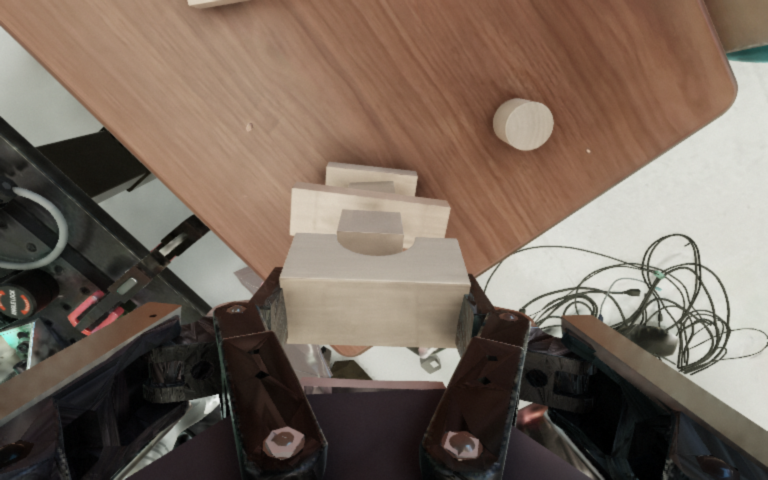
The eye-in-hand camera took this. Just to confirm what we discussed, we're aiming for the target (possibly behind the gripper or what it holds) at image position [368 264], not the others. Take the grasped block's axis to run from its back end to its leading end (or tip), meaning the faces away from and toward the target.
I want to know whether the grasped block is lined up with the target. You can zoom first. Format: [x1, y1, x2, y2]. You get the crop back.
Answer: [240, 130, 470, 360]
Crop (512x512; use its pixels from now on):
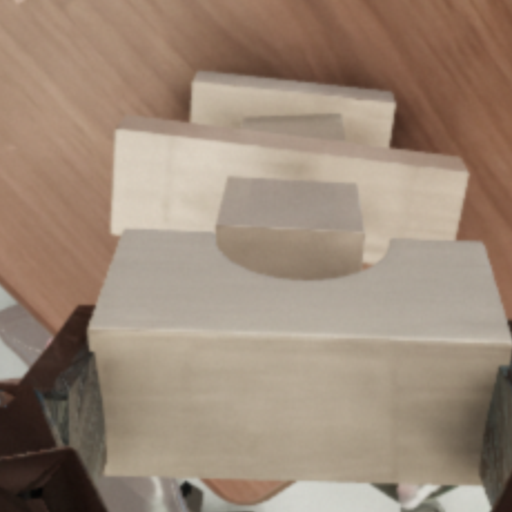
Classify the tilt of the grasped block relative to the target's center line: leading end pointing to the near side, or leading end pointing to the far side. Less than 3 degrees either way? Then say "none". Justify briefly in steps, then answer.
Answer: Leading end at (301, 303)
20 mm back along its center line: (299, 377)
If it were straight, that would be at (300, 361)
The difference has a component of 17.2 px to the far side
At about 5.53 px/mm, that's 17.2 / 5.53 = 3.1 mm
Its back end leans asin(3.1 / 20) = 9° that way, so its leading end points to the near side
=> near side
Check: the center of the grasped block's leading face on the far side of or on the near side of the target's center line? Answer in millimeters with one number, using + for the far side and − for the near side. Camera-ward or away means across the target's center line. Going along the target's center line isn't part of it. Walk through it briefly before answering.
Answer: Leading end at (301, 303), target at (286, 298)
Gap along the axis ≈ 18.3 mm
Pushed straight on, it lands at (301, 262)
Its miss has a component of 36.9 px to the near side
Scale that way ≈ 4.62 px/mm
Offset = 36.9 / 4.62 = 8.0 mm
=> -8.0
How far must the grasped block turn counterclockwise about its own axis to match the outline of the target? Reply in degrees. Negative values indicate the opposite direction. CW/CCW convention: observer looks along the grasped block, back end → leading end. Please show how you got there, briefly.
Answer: Across its leading end, its midline runs from (127, 297) to (473, 309)
Matched to the target, that would run from (127, 295) to (472, 312)
So it's rolled about 1° counterclockwise
=> -1
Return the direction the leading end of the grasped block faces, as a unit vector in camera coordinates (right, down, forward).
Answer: [0.00, -0.53, 0.85]
